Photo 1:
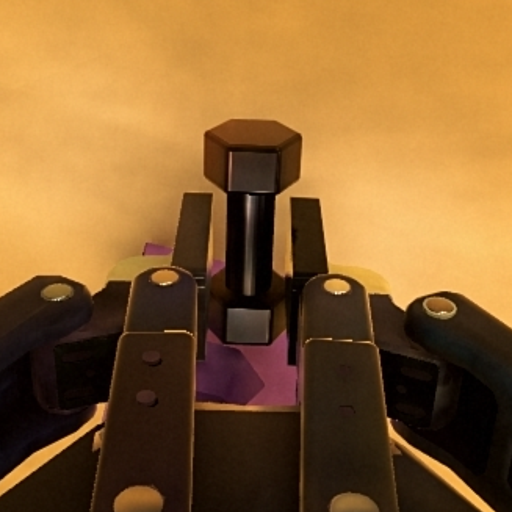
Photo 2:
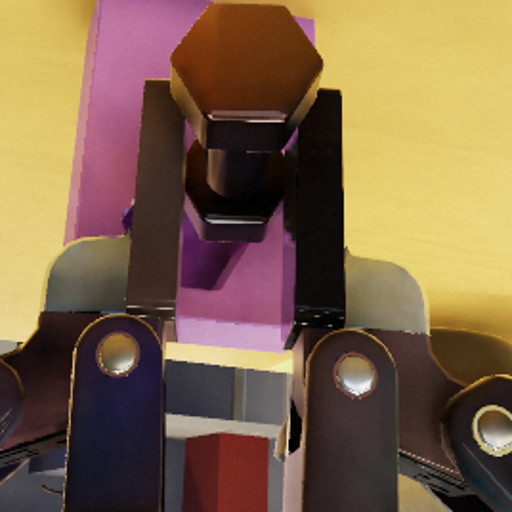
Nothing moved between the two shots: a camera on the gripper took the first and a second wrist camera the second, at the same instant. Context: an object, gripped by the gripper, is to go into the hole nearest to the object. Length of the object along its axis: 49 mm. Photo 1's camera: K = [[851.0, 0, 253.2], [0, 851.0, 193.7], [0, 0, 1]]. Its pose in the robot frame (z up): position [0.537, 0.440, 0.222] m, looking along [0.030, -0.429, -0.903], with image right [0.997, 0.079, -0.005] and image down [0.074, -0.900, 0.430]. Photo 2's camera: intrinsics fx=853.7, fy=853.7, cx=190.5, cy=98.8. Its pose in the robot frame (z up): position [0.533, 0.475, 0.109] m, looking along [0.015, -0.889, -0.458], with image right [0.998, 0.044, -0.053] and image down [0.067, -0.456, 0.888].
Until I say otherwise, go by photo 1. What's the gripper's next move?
Tilt the object's tail end 15° right, pivoting on its leading end. Shift the object 4.6 mm left and 2.8 mm toward the camera. Then slide it straight in.
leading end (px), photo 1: (246, 327)
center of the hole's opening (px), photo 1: (211, 372)
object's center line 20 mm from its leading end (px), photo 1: (249, 252)
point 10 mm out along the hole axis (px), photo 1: (222, 339)
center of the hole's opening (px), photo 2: (188, 226)
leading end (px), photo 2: (232, 196)
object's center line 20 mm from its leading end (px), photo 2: (237, 150)
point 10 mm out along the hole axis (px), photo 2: (201, 210)
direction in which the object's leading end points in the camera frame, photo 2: [0.00, 0.49, 0.87]
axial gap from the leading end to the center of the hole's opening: 13.8 mm
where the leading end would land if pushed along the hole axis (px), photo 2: (212, 219)
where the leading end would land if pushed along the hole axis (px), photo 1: (231, 372)
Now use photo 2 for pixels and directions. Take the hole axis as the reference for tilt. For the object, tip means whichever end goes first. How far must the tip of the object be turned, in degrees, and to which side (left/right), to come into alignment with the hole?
14 degrees, left
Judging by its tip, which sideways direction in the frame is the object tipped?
Right
